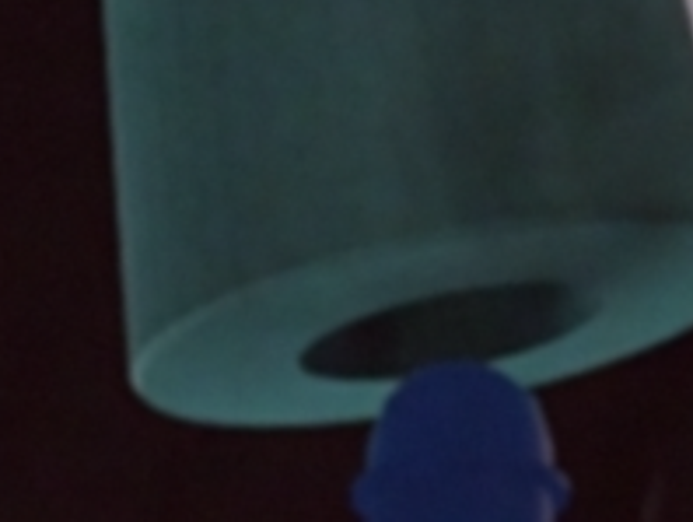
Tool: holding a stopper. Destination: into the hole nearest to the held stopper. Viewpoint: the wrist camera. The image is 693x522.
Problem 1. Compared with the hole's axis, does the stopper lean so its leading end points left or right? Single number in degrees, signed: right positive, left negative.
9
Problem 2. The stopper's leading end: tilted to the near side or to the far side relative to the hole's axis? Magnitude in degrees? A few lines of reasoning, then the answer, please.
If it were straight, the stopper would be seen about 78° from end-on
It's seen about 68° from end-on
Its back end leans 78 - 68 = 10° to the near side, so its leading end points to the far side
Answer: 10° to the far side
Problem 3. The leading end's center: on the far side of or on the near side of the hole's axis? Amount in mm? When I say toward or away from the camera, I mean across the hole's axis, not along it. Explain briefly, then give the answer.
Leading end at (458, 384), hole at (453, 334)
Gap along the axis ≈ 3.0 mm
Pushed straight in, it lands at (449, 334)
Its miss has a component of 0.6 px to the near side
Scale that way ≈ 3.99 px/mm
Offset = 0.6 / 3.99 = 0.2 mm
Answer: 0.2 mm to the near side
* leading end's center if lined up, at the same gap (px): (462, 383)
